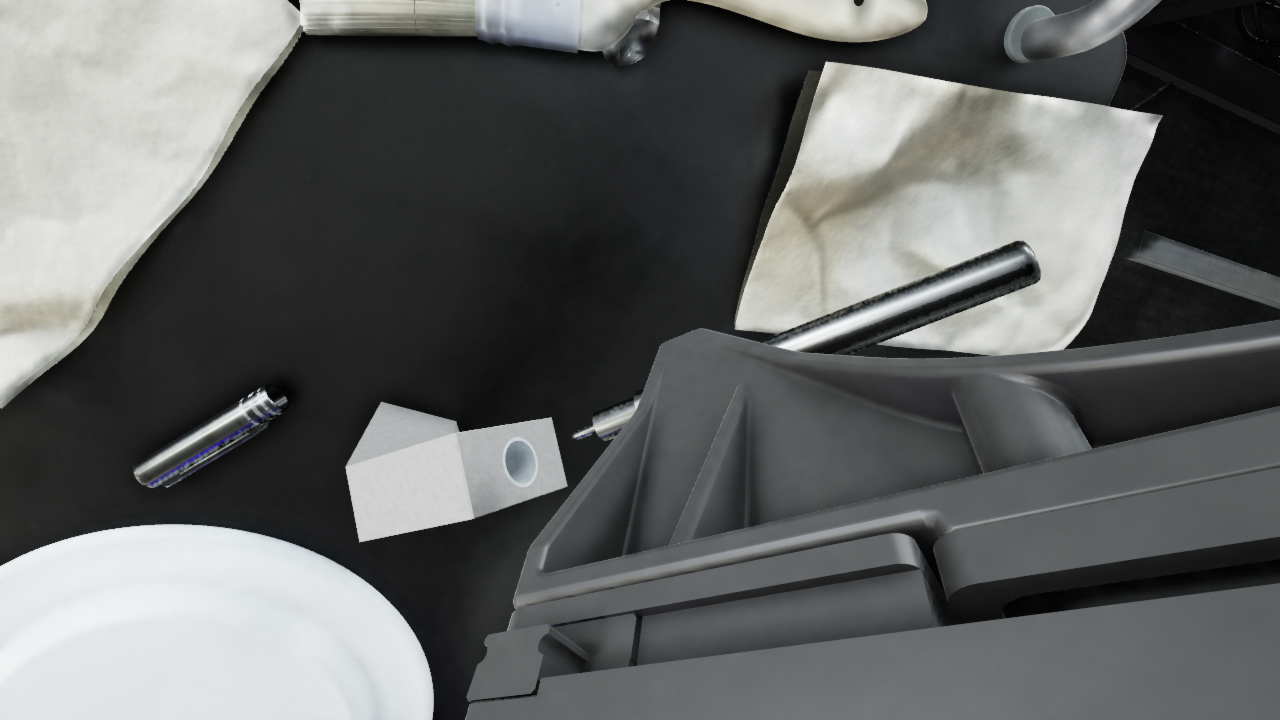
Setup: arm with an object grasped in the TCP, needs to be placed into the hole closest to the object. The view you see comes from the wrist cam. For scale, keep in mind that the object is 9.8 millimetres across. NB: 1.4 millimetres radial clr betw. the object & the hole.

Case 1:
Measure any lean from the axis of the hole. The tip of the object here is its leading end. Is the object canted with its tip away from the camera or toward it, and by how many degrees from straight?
Tip toward the camera, 3.9°
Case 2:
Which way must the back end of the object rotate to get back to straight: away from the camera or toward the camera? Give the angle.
Toward the camera, 3.9°
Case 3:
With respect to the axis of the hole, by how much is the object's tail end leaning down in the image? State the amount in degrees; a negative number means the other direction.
-5.1
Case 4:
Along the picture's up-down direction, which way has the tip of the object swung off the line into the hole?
Downward
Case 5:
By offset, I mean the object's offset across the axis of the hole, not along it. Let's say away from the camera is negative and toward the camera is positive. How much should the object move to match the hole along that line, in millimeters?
-8.3 mm
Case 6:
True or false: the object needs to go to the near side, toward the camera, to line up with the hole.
False
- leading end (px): (572, 436)
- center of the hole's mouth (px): (520, 461)
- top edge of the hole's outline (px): (515, 440)
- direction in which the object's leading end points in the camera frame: [-0.84, 0.36, 0.41]
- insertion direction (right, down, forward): [-0.83, 0.27, 0.48]
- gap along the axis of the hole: 26.5 mm
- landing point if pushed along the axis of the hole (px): (498, 456)
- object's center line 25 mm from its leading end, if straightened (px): (655, 414)
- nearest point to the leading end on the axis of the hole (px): (593, 443)
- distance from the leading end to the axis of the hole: 8.9 mm
